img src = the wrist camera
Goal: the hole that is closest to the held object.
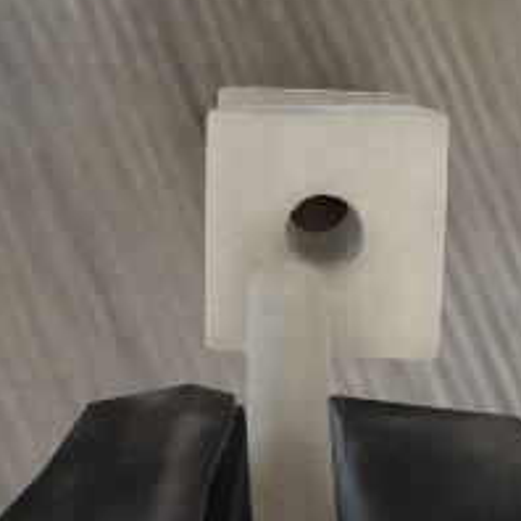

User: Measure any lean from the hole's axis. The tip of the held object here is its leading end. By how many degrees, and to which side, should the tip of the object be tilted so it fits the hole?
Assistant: 2° to the right

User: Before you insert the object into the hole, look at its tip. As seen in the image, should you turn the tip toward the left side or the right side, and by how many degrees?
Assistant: The right side, 2 degrees

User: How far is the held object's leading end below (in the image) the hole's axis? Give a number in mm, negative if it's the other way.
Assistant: +5

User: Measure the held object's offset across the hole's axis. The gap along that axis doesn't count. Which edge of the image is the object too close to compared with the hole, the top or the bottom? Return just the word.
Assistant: bottom

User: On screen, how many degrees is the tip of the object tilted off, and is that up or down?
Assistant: 24°, up

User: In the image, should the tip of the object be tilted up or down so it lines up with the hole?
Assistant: down
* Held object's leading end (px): (286, 288)
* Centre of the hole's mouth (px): (324, 232)
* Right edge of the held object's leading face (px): (323, 288)
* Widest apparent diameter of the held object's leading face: 74 px
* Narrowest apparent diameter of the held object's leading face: 60 px
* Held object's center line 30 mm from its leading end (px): (294, 491)
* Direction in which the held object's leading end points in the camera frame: [0.06, -0.51, 0.86]
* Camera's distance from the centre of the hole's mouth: 11.5 cm

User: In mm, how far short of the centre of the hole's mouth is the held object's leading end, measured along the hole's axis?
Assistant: Hard to tell from nearly end-on: about 0 to 9 mm. A look from the side would help.
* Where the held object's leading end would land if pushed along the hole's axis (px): (286, 276)
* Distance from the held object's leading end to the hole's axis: 7 mm
